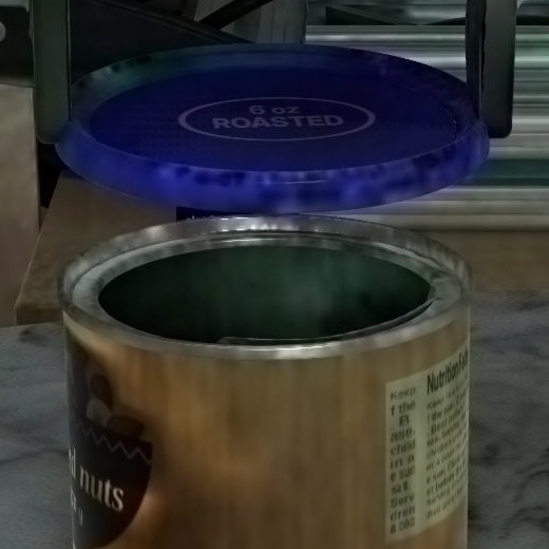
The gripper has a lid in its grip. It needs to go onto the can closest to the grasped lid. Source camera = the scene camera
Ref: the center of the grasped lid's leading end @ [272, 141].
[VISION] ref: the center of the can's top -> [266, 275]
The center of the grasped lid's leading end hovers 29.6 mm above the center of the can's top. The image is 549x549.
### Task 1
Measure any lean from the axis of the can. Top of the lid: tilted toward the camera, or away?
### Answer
Toward
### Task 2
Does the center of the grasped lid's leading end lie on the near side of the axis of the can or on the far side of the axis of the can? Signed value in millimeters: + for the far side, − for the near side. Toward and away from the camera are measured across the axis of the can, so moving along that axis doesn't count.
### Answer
-4.0
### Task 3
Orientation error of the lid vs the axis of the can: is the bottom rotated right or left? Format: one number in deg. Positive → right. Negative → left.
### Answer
-1
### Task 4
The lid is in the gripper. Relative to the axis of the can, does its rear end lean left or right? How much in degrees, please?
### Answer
1° right
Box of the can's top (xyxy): [55, 212, 475, 347]
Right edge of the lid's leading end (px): [489, 142]
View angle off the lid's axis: 72°
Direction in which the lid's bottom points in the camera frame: [-0.02, 0.90, 0.43]
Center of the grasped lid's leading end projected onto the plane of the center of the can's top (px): [274, 281]
